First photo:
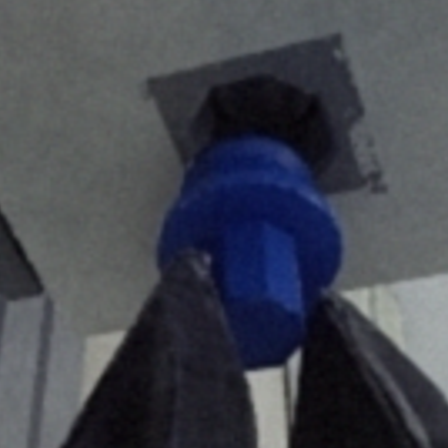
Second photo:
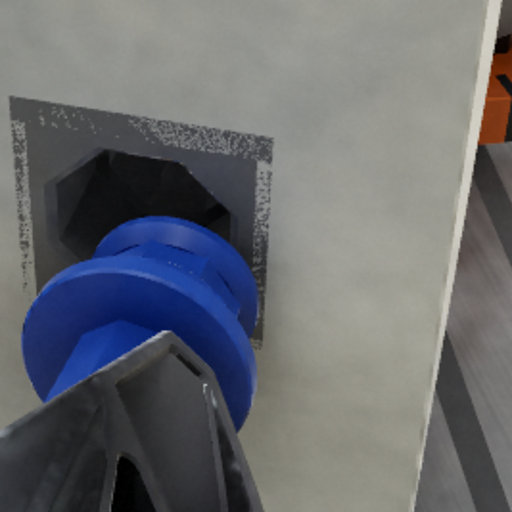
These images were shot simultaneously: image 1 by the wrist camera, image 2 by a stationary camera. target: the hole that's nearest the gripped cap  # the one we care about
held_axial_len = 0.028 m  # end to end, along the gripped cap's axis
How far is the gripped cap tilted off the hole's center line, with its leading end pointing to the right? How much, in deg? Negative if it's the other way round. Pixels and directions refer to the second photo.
3

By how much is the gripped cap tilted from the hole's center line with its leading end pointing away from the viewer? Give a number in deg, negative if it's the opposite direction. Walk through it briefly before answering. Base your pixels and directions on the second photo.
If it were straight, the gripped cap would be seen about 44° from end-on
It's seen about 39° from end-on
Its tail end leans 44 - 39 = 5° toward the viewer, so its leading end points away from the viewer
=> 5

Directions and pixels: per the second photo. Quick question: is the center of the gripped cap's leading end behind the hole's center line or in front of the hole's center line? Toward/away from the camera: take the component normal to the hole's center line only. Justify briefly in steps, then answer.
The second photo: leading end at (179, 280), hole at (140, 232)
The first photo: leading end at (245, 181), hole at (259, 138)
Let g be the gap along the axis, d the offset away from the second photo's camera, and s the offset to the right in the second photo
s ≈ 5.6 mm
In the second photo it looks 2.8 mm out along the axis: 0.68 g + 0.73 d - 0.02 s = 2.8
In the first photo it looks -1.4 mm across the axis (right is positive): -1.0 d + 0.06 s = -1.4
Solving: g = 2.4 mm, d = 1.7 mm
=> behind

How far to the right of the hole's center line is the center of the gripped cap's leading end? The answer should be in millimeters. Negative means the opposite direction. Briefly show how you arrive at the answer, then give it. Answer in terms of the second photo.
Leading end at (179, 280), hole at (140, 232)
Gap along the axis ≈ 2.5 mm
Pushed straight in, it lands at (185, 265)
Its miss has a component of 54.1 px to the right
Scale that way ≈ 9.59 px/mm
Offset = 54.1 / 9.59 = 5.6 mm
=> 5.6
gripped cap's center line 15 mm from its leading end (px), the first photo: (249, 254)
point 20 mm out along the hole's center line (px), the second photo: (80, 365)
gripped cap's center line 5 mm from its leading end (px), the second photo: (165, 307)
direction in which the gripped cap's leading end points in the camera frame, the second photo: [0.30, -0.47, 0.83]
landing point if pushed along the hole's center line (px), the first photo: (246, 170)
